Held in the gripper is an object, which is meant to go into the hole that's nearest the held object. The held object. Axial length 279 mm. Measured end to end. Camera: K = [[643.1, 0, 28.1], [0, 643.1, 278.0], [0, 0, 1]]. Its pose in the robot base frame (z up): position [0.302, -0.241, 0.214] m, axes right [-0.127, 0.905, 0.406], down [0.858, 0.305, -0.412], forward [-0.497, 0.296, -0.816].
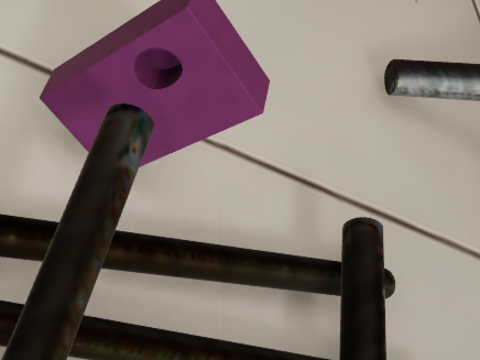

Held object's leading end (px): (129, 122)
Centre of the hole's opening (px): (157, 69)
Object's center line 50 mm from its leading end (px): (85, 232)
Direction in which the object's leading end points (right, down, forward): [0.36, -0.83, 0.43]
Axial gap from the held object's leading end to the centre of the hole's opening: 35 mm
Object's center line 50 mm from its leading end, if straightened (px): (91, 221)
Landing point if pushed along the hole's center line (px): (151, 66)
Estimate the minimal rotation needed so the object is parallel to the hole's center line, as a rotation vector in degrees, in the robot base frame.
[-2, -7, -2]
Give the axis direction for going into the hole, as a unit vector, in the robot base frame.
[-0.97, 0.23, 0.00]
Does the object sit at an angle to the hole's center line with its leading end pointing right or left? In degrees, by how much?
Right, 1 deg
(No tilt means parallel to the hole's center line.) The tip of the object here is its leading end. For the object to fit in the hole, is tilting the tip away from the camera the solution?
Yes
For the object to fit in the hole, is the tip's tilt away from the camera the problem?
No
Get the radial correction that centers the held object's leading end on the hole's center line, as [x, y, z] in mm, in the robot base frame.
[0.7, 2.9, 0.5]
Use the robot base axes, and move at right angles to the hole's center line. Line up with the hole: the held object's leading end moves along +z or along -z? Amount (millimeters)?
+z, 1 mm
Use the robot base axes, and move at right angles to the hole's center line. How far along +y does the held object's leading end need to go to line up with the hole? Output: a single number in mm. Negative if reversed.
3
